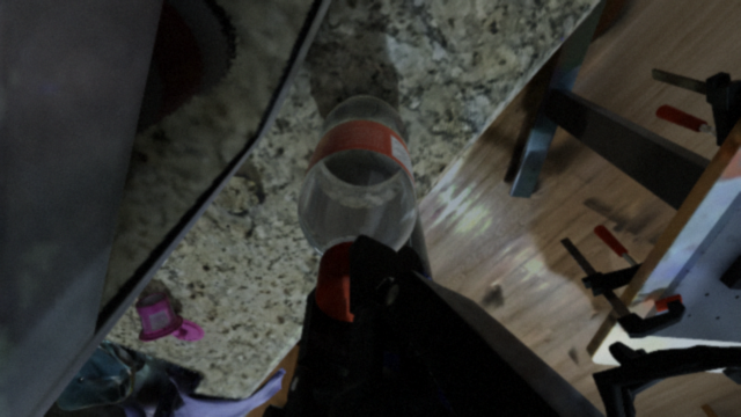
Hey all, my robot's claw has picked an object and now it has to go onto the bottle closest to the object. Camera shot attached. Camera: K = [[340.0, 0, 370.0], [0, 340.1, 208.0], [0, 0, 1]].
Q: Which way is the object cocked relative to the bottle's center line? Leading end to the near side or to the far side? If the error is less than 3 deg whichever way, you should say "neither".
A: neither
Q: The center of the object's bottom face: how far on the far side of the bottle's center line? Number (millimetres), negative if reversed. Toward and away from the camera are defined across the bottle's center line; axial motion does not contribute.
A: -2
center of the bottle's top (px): (352, 267)
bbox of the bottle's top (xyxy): [316, 238, 387, 292]
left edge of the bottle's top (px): (316, 263)
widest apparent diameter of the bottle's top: 71 px
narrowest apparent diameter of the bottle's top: 53 px
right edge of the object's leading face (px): (385, 269)
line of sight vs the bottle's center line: 42 deg
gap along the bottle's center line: 2 mm
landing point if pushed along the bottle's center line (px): (352, 263)
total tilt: 2 deg
